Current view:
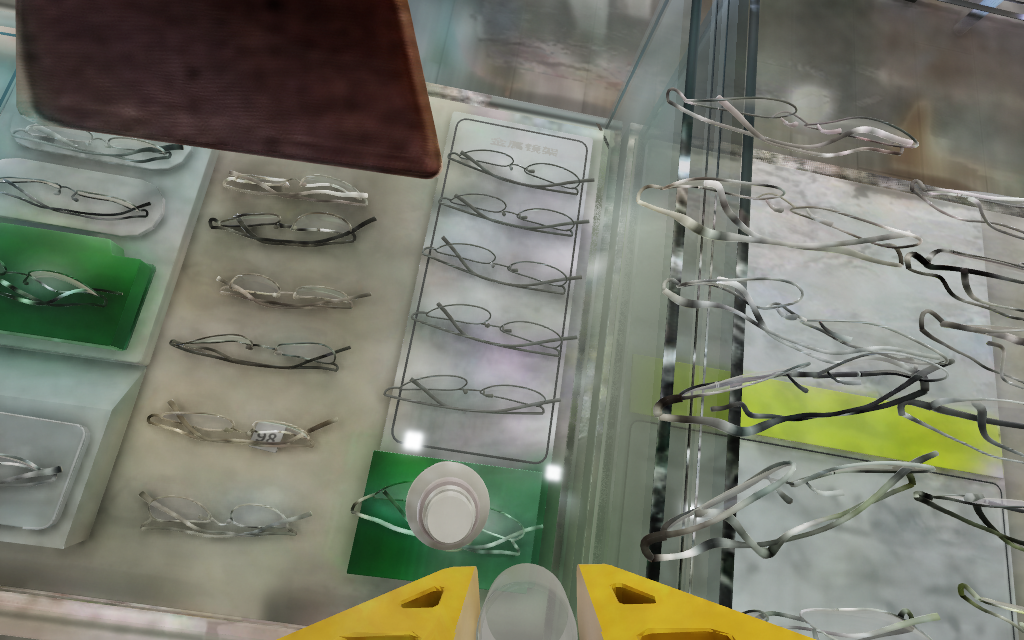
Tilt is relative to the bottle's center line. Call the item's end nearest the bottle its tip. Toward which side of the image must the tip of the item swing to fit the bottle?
Left
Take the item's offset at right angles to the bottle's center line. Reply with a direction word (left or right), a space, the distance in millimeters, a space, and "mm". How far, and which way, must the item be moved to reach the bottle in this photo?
left 16 mm
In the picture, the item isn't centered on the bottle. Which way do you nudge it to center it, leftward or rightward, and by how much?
Leftward, 16 mm
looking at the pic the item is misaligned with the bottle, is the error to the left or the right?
to the right
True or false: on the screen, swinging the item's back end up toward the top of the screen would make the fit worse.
True
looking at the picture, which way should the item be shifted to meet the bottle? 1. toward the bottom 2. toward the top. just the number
2
